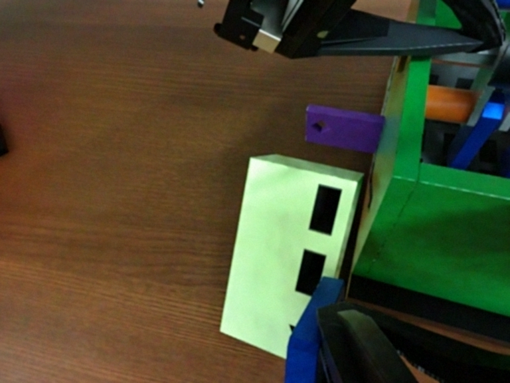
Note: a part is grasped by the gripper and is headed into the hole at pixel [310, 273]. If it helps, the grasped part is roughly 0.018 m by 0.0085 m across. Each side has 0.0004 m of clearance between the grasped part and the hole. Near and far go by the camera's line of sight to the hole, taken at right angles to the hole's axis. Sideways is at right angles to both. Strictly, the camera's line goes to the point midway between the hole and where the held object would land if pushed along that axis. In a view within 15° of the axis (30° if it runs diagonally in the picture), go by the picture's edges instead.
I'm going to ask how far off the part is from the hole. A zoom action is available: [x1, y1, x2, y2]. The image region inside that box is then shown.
[210, 163, 430, 383]
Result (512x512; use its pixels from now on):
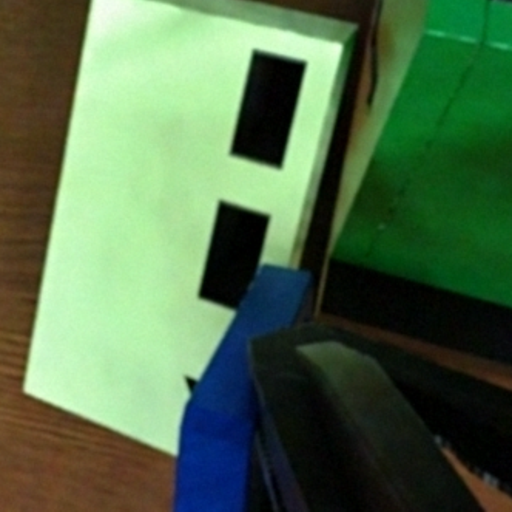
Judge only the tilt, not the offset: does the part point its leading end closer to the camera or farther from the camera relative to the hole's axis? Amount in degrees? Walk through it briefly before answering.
Leading end at (287, 306)
50 mm back along its center line: (212, 485)
If it were straight, that would be at (223, 484)
The difference has a component of 5.9 px farther from the camera
At about 7.31 px/mm, that's 5.9 / 7.31 = 0.8 mm
Its tail end leans asin(0.8 / 50) = 1° that way, so its leading end points closer to the camera
Final answer: 1 degree closer
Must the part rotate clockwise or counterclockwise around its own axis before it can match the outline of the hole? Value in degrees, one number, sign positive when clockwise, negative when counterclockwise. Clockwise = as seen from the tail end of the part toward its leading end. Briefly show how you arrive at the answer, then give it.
Across its leading end, its midline runs from (263, 300) to (312, 311)
Matched to the hole, that would run from (263, 297) to (311, 314)
So it's rolled about 8° counterclockwise
Final answer: 8
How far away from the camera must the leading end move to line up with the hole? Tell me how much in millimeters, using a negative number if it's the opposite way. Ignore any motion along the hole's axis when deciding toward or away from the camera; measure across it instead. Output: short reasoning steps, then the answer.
Leading end at (287, 306), hole at (233, 257)
Gap along the axis ≈ 5.5 mm
Pushed straight in, it lands at (291, 293)
Its miss has a component of 4.7 px farther from the camera
Scale that way ≈ 5.05 px/mm
Offset = 4.7 / 5.05 = 0.9 mm
Final answer: -0.9
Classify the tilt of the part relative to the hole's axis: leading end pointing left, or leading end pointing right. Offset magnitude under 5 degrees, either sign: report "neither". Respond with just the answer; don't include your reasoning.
neither
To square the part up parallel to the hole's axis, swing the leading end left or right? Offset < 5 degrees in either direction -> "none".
none
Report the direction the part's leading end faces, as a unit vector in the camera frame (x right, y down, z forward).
[0.38, -0.14, 0.91]
